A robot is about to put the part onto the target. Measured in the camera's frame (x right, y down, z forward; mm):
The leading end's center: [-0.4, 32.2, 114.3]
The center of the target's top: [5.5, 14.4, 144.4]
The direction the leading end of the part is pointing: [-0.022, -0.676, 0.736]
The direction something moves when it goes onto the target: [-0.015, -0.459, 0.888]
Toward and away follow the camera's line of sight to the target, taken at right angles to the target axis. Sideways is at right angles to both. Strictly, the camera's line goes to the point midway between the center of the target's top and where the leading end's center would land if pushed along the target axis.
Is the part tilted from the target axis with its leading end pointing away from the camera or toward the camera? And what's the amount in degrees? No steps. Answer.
toward, 15°
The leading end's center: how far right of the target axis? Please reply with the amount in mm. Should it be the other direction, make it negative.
-7
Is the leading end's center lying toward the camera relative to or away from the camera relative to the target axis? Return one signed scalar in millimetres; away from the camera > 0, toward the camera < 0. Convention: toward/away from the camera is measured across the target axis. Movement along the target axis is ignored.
+2
